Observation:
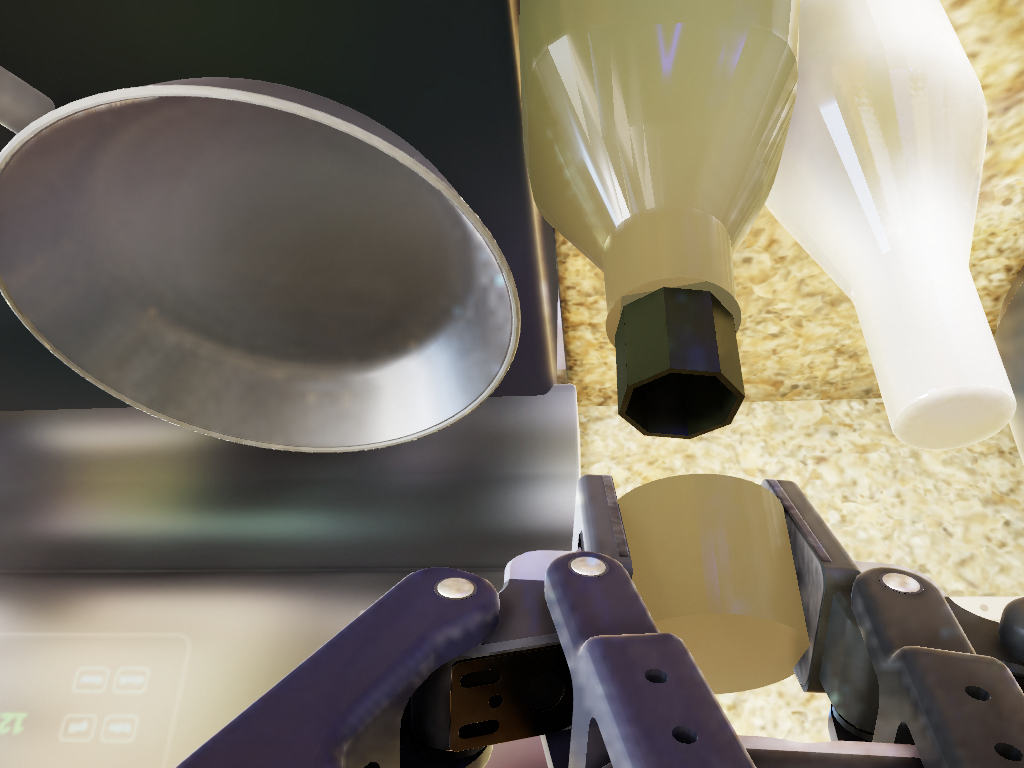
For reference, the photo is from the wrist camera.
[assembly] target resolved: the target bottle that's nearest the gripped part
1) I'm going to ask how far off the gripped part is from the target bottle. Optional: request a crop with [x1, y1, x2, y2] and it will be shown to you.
[380, 218, 930, 768]
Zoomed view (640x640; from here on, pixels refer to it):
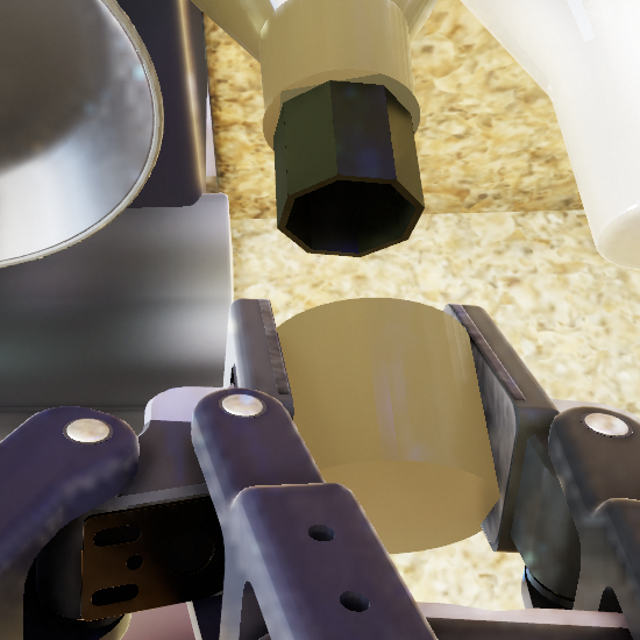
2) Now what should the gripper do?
Tilt the gripped part's tail end 4 degrees further from the camera, pivoting on its leading end. Shift the gripped part 8.5 mm further from the camera. Then slide it straight on.
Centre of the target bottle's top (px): (349, 218)
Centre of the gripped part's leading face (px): (364, 353)
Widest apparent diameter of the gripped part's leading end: 209 px
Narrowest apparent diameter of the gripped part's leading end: 108 px
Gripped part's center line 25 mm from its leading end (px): (381, 508)
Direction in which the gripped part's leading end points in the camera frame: [0.04, -0.76, 0.65]
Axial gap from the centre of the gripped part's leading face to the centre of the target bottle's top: 31.8 mm
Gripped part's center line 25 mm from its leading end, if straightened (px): (379, 512)
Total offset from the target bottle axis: 8.5 mm
